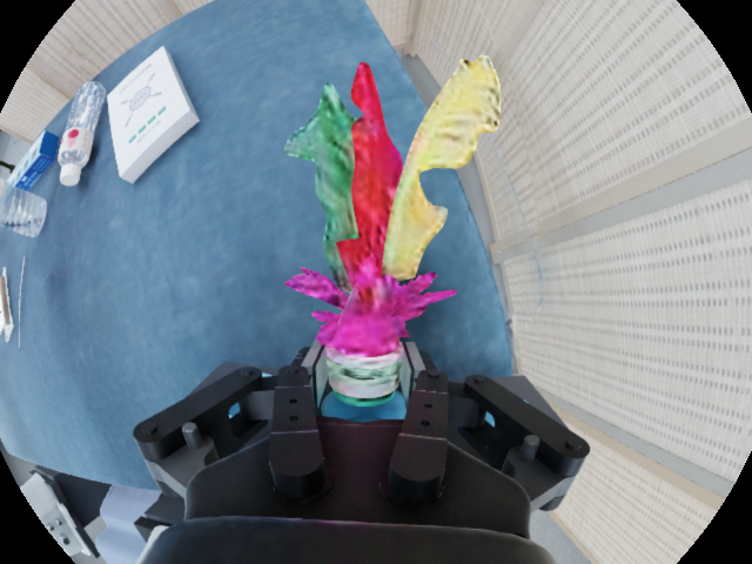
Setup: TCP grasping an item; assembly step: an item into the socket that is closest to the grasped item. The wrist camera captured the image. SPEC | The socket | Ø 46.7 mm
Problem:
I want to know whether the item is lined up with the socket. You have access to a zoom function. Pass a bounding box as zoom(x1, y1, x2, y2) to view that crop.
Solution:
zoom(100, 110, 520, 530)
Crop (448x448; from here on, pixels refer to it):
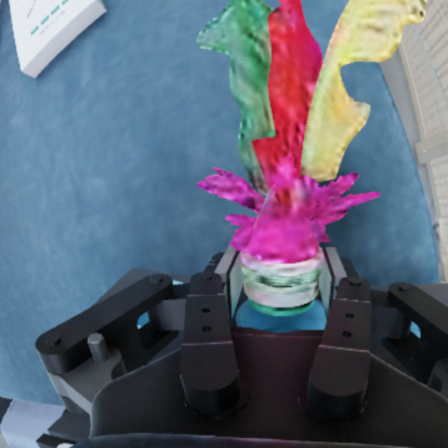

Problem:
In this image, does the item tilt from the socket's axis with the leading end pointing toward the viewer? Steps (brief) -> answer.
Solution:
Leading end at (280, 298)
50 mm back along its center line: (283, 206)
If it were straight, that would be at (283, 208)
The difference has a component of 2.1 px away from the viewer
At about 0.6 px/mm, that's 2.1 / 0.6 = 3.5 mm
Its rear end leans asin(3.5 / 50) = 4° that way, so its leading end points toward the viewer
Answer: Yes

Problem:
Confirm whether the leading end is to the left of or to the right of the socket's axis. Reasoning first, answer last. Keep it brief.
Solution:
Leading end at (280, 298), socket at (284, 316)
Gap along the axis ≈ 9.0 mm
Pushed straight in, it lands at (280, 312)
Its miss has a component of 3.9 px to the left
Scale that way ≈ 1.88 px/mm
Offset = 3.9 / 1.88 = 2.1 mm
Answer: Left

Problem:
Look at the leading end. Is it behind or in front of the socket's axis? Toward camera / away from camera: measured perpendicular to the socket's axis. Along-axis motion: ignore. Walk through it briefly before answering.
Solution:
Leading end at (280, 298), socket at (284, 316)
Gap along the axis ≈ 9.0 mm
Pushed straight in, it lands at (280, 312)
Its miss has a component of 3.8 px away from the viewer
Scale that way ≈ 1.09 px/mm
Offset = 3.8 / 1.09 = 3.5 mm
Answer: Behind

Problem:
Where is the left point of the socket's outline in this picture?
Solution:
(240, 314)

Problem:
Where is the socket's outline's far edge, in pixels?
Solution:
(284, 293)

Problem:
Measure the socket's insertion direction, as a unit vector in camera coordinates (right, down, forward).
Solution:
[-0.04, 0.98, 0.21]

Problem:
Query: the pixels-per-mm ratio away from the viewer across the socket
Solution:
1.1

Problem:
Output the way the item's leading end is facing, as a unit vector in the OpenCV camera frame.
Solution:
[-0.04, 0.99, 0.14]

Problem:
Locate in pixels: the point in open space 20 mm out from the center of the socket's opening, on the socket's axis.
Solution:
(285, 284)

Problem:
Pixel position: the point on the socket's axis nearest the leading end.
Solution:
(284, 302)
